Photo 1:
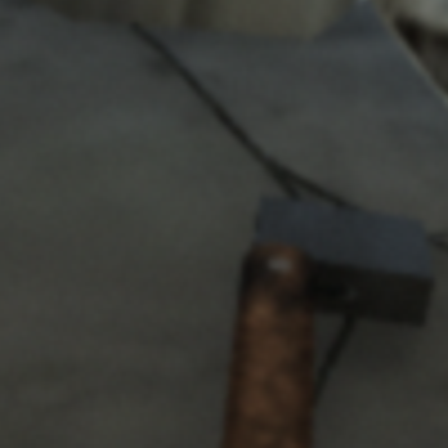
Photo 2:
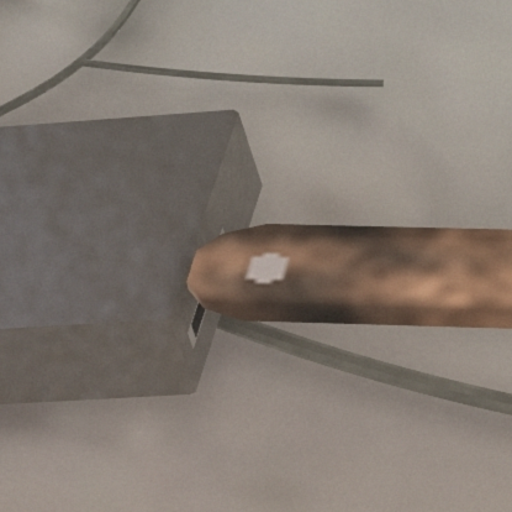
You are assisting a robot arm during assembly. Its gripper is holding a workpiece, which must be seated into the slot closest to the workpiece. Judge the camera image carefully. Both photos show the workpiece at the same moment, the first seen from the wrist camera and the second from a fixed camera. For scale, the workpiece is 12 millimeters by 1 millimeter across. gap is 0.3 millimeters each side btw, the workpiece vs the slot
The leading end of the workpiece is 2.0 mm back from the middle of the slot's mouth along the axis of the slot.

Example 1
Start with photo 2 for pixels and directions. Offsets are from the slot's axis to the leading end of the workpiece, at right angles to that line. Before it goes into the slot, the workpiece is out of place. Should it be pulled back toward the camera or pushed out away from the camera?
Pushed out

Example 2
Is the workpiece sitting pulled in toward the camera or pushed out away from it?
Pulled in toward the camera, 9.8 mm.

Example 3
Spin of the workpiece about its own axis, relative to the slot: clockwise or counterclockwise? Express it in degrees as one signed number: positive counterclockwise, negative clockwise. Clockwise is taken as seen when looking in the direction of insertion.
3

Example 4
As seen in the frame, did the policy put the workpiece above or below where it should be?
Above

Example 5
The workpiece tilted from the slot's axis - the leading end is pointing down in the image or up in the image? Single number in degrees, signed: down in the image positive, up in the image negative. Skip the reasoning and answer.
-5

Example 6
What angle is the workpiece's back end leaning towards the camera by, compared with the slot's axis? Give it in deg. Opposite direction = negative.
-4

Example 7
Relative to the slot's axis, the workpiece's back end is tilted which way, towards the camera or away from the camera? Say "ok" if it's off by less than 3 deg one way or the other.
away
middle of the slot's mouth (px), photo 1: (311, 288)
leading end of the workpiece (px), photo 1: (281, 246)
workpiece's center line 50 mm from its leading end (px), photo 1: (268, 419)
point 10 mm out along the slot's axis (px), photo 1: (311, 312)
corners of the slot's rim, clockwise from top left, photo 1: (275, 278), (349, 289), (347, 298), (274, 287)
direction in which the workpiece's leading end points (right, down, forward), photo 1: [-0.11, -0.57, 0.81]
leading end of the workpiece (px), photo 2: (192, 270)
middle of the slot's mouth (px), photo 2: (208, 287)
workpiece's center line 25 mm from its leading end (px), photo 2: (456, 277)
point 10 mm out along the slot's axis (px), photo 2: (307, 281)
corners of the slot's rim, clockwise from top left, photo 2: (220, 237), (224, 250), (195, 338), (191, 324)
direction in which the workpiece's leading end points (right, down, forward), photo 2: [-0.98, -0.04, 0.21]
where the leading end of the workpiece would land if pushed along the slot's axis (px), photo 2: (171, 271)
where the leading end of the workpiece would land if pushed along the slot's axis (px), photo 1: (281, 242)
